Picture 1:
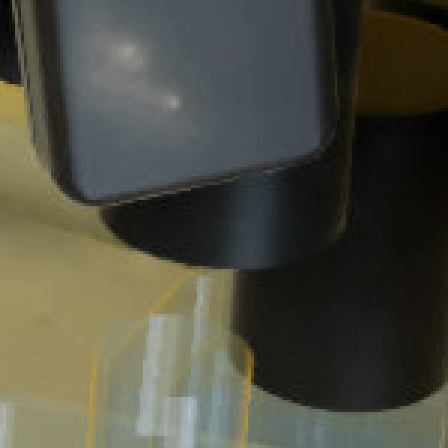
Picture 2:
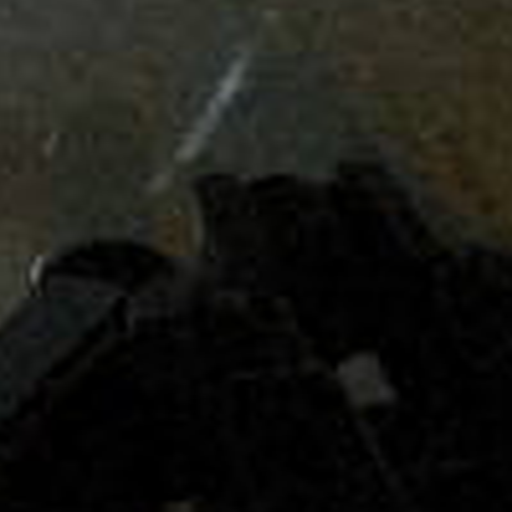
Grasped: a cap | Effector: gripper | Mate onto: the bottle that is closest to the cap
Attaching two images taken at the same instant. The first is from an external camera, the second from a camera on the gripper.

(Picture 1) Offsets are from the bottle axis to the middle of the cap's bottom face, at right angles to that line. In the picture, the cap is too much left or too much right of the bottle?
Too much right

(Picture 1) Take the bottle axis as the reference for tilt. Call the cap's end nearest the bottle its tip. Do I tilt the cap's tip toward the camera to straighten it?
No.

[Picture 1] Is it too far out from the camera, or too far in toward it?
Too far out from the camera, 1.9 mm.

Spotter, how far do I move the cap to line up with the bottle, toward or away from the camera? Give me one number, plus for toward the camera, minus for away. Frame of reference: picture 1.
+1.9 mm
